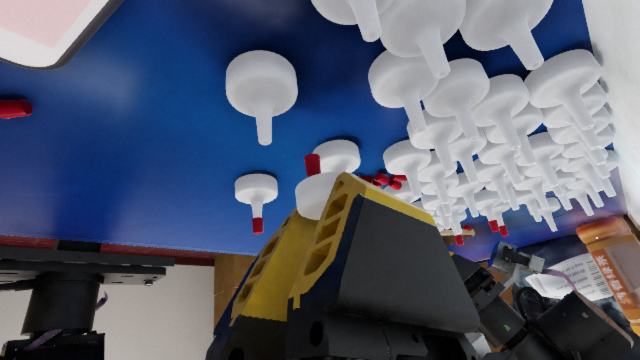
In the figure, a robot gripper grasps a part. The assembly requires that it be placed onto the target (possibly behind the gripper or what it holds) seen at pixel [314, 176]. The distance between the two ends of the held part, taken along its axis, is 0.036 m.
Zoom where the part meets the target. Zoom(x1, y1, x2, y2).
zoom(280, 130, 390, 240)
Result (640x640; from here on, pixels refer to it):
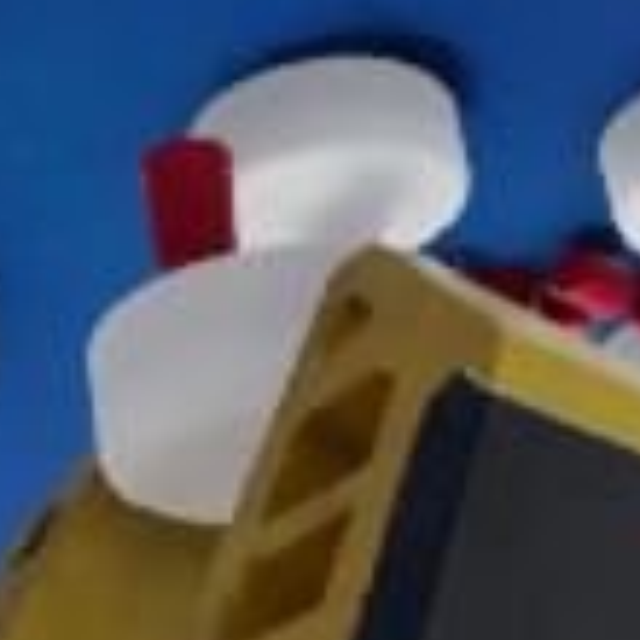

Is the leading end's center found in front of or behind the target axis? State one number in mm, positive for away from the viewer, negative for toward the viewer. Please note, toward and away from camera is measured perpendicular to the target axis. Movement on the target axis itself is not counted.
-0.1

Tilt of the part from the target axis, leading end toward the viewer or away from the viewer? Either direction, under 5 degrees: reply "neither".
neither
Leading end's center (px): x=280, y=332
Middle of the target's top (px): x=199, y=267
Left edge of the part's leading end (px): x=89, y=359
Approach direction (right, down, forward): [-0.12, -0.89, 0.44]
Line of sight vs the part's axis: 65.6 degrees
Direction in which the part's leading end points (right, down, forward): [-0.12, -0.89, 0.44]
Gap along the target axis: 7.1 mm
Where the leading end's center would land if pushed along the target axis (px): x=269, y=257
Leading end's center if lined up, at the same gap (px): x=208, y=343
